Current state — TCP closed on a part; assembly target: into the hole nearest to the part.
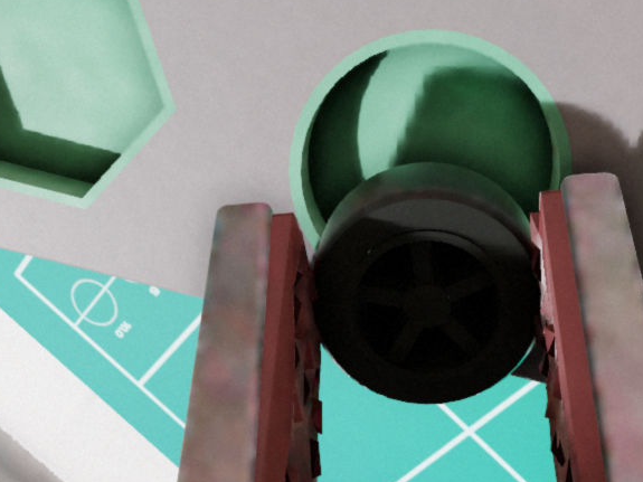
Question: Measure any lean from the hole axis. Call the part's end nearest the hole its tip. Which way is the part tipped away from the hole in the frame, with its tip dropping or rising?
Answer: rising
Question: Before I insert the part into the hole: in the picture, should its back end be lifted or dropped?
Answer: Lifted
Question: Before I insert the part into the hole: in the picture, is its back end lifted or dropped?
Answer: Dropped
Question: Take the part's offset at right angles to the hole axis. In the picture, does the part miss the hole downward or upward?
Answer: It misses downward in the picture.
